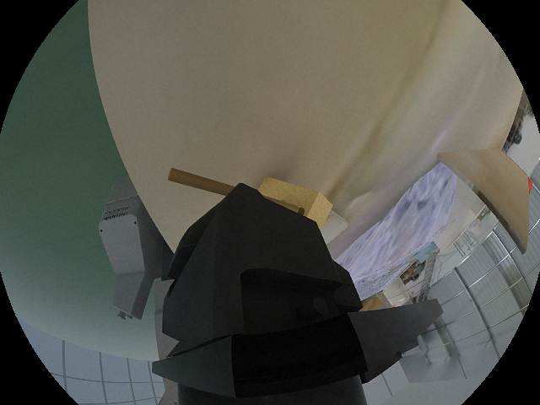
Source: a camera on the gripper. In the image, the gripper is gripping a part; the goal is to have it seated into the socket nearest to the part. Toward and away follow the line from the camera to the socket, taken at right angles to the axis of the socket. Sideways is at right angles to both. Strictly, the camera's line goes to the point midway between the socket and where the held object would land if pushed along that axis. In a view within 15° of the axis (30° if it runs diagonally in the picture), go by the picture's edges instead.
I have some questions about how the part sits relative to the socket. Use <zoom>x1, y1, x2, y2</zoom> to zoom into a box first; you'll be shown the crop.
<zoom>240, 160, 340, 260</zoom>
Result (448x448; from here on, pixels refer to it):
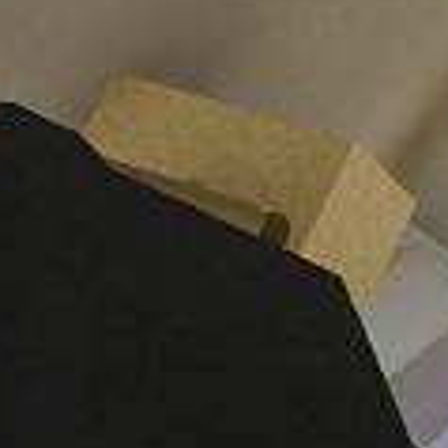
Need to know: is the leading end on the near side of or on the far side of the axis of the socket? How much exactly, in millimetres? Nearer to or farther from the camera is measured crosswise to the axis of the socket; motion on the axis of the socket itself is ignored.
2.4 mm to the far side
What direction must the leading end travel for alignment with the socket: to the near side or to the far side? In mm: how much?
2.4 mm to the near side
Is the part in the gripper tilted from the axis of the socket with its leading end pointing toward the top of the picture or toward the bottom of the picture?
up
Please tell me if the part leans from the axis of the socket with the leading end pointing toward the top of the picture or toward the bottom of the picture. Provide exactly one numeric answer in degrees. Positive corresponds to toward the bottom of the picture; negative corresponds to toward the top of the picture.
-12
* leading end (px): x=249, y=222
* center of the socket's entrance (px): x=270, y=232
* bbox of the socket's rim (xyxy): [250, 211, 289, 254]
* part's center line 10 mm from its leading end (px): x=210, y=211
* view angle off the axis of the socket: 39°
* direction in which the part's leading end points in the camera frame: [0.75, 0.21, 0.63]
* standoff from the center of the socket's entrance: 3.5 mm
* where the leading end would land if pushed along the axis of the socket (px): x=259, y=229
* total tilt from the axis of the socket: 12°
